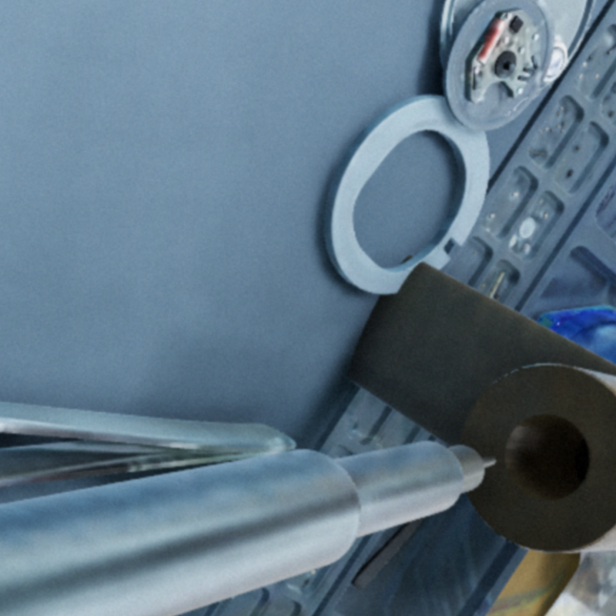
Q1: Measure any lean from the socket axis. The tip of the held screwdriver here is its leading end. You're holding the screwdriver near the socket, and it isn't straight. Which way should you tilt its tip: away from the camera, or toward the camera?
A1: toward

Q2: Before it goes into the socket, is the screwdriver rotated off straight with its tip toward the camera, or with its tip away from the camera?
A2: It's rotated with its tip away from the camera.

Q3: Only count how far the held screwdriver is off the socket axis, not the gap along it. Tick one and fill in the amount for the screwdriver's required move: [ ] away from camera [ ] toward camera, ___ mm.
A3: Toward camera, 4 mm

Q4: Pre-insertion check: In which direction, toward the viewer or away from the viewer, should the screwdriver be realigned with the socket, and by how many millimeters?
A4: Toward the viewer, 4 mm

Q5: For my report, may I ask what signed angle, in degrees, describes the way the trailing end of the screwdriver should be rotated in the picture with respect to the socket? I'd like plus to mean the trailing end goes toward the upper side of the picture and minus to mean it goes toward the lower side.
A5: +7°

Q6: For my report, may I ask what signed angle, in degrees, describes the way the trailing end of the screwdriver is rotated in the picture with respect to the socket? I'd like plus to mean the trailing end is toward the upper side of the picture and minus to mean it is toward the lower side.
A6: -7°

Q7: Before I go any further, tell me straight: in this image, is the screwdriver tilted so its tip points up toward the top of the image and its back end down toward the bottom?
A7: Yes

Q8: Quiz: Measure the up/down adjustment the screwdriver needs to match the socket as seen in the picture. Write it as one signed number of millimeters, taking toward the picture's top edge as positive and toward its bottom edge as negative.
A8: +1 mm

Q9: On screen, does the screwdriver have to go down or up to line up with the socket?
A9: Up
